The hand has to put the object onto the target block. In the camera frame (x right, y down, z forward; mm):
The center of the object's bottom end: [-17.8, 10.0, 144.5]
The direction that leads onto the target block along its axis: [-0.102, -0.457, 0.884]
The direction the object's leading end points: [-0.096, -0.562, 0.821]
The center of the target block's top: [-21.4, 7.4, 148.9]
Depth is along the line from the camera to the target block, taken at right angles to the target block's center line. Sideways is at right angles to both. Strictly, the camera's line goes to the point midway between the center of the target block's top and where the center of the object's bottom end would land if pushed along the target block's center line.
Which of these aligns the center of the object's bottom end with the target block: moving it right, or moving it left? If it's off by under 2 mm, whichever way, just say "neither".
left
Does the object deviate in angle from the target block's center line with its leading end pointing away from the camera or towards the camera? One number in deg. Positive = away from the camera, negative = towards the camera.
-7
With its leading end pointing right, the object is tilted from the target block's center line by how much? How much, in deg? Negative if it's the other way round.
0
